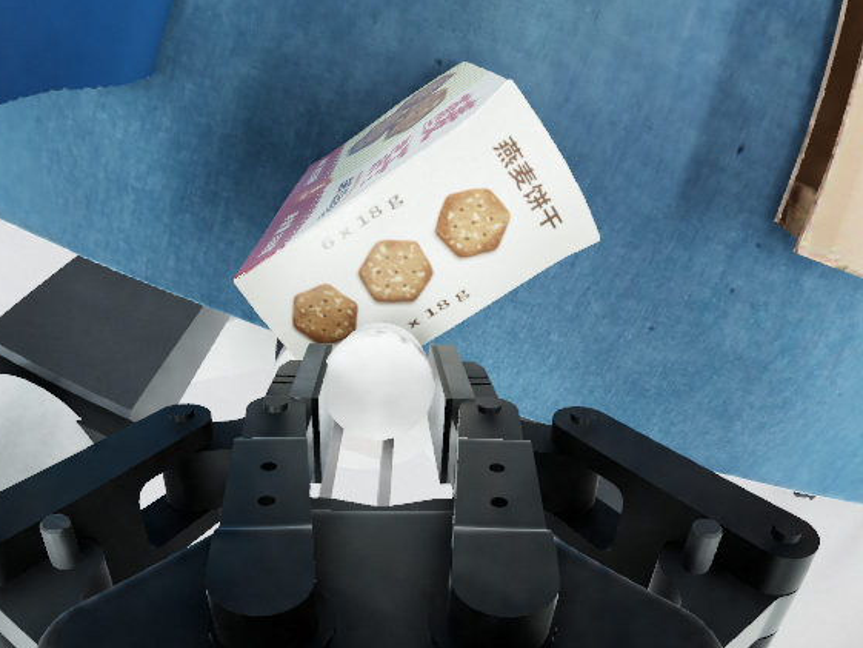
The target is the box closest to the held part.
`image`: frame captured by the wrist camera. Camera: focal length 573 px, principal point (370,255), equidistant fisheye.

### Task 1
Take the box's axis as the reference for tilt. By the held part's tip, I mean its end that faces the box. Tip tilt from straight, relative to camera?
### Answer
19° away from the camera.
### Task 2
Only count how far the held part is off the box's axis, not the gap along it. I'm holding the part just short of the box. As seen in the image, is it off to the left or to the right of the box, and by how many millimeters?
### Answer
To the right, 4.4 mm
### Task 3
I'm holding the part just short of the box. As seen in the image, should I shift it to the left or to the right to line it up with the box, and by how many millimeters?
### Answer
To the left, 4.4 mm
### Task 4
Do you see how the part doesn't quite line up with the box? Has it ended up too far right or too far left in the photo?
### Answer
It's ended up too far right.
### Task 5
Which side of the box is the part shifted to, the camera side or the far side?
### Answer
The far side, 20.4 mm.
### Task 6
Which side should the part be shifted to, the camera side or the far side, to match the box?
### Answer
The camera side, 20.4 mm.
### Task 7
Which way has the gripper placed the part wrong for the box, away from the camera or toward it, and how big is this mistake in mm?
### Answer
Away from the camera, 20.4 mm.
